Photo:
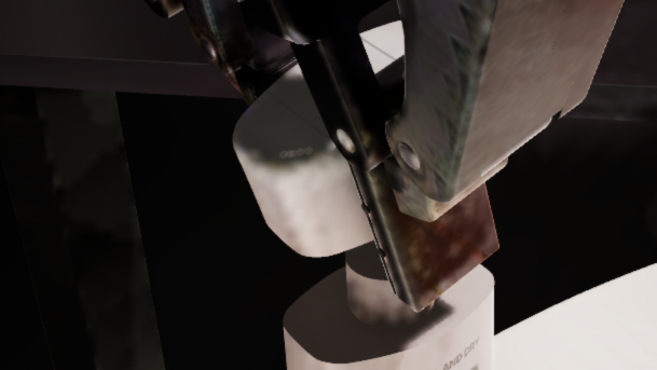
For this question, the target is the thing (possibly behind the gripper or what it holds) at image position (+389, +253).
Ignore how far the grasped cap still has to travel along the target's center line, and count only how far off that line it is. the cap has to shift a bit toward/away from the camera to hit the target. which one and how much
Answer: away, 1 mm

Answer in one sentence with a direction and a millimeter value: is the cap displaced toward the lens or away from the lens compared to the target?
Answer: It is displaced 1 mm toward the lens.

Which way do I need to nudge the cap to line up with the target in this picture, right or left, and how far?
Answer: Right, 2 mm

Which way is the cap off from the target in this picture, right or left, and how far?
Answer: Left, 2 mm

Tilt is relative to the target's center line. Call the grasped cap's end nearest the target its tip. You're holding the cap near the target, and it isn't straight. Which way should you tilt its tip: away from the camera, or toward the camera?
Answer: toward

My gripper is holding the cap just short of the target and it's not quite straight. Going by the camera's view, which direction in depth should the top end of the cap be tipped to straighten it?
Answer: Away from the camera

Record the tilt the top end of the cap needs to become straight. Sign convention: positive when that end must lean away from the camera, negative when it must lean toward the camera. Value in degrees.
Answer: 10°

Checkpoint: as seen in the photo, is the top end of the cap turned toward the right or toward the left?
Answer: left

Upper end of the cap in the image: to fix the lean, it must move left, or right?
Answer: right
